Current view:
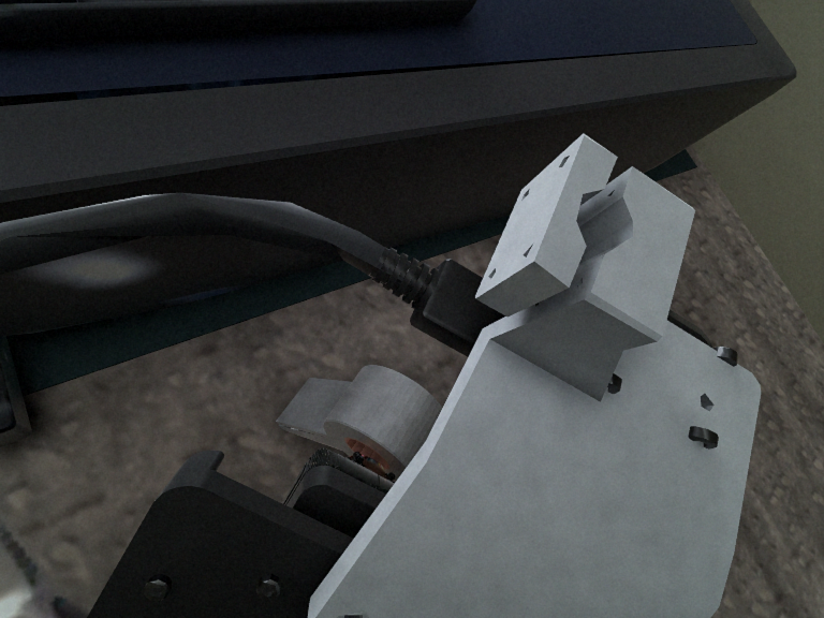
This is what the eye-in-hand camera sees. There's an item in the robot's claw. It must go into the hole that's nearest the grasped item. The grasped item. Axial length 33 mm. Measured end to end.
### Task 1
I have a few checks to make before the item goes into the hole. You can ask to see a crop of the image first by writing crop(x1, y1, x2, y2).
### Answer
crop(310, 400, 420, 510)
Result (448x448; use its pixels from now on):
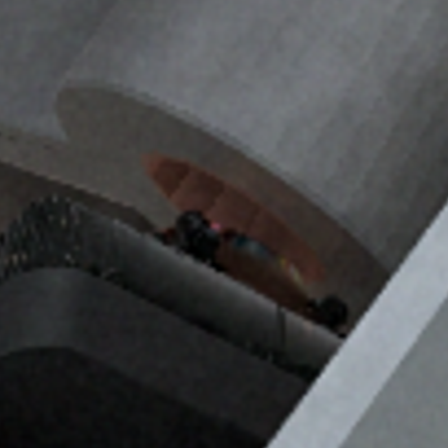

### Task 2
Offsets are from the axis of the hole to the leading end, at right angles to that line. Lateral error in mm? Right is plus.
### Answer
2.2 mm

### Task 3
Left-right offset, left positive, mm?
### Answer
-2.2 mm

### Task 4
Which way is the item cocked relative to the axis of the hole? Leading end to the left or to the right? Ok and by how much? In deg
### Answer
Left, 8 degrees

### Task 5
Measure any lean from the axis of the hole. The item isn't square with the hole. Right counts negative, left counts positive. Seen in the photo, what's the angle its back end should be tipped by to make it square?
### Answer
8°

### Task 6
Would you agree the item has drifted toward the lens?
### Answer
No

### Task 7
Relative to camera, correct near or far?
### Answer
Near

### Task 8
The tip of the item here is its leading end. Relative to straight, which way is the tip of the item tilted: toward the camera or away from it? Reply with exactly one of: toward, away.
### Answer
toward

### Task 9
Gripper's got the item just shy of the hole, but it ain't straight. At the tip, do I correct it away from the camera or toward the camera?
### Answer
Away
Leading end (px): (243, 247)
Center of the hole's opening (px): (232, 218)

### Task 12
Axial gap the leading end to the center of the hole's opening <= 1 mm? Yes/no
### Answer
Yes
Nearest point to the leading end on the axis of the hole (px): (227, 227)
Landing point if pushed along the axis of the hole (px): (248, 239)
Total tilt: 8 degrees
